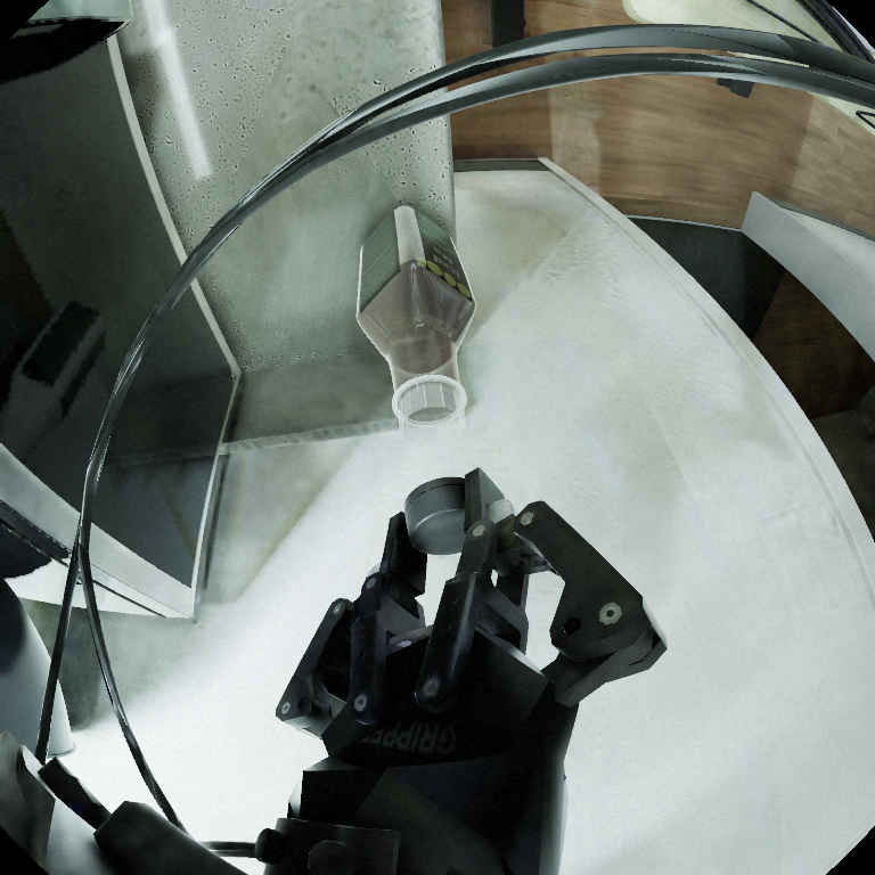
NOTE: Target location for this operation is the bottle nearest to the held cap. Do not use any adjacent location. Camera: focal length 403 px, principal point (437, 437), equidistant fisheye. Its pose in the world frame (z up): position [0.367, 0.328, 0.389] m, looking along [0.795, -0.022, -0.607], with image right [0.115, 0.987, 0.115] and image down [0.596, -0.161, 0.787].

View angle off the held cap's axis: 56°
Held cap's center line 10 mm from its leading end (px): (448, 520)
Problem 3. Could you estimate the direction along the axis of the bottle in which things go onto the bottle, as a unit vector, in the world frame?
[0.00, 0.00, -1.00]
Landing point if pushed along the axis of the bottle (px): (435, 440)
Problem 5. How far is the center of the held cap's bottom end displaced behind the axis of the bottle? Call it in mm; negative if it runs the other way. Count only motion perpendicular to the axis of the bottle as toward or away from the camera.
11.1
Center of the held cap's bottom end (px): (444, 502)
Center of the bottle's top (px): (432, 427)
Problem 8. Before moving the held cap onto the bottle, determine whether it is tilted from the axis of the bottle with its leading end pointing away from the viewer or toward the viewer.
Away
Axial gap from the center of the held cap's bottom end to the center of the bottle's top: 36.6 mm
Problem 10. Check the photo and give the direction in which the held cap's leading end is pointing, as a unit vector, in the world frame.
[0.11, -0.07, -0.99]
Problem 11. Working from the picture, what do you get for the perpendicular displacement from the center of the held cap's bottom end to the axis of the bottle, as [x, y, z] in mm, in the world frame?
[-11.1, 0.1, 0.0]
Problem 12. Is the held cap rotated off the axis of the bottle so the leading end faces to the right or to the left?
Left
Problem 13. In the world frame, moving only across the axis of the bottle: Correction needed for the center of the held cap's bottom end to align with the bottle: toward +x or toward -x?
-x
